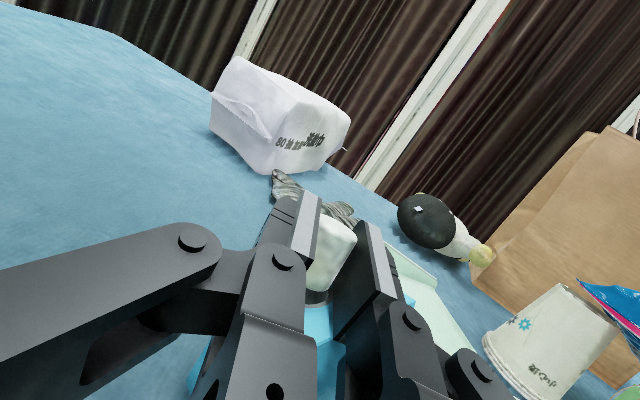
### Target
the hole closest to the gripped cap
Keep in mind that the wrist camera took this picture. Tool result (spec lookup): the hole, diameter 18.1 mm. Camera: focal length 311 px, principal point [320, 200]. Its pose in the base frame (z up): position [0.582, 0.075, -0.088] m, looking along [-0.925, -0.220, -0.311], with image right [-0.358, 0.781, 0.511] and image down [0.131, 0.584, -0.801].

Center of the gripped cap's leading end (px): [306, 276]
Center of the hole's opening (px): [303, 289]
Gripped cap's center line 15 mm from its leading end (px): [327, 241]
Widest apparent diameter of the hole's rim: 50 px
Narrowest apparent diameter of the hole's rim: 26 px
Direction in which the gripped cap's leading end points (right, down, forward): [-0.48, 0.85, 0.19]
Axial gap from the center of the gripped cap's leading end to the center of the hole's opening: 5.5 mm
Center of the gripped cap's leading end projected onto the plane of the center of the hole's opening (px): [303, 290]
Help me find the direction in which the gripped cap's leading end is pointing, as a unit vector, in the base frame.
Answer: [0.11, 0.08, -0.99]
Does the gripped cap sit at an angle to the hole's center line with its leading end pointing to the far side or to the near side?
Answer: Near side
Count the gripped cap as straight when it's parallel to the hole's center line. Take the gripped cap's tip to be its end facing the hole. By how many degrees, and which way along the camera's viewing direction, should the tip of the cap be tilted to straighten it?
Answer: 2° away from the camera
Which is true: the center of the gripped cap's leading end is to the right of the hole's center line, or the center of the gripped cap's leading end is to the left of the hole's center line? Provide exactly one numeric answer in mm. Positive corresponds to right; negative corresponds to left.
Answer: 0.1
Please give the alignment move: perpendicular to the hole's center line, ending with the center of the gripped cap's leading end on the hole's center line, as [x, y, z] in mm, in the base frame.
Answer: [-0.4, -0.3, -0.1]
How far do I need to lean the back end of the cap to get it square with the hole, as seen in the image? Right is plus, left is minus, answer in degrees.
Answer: -18°
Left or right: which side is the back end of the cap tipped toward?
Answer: Right
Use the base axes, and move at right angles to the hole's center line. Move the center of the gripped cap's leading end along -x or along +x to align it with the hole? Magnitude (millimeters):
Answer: 0.4 mm -x
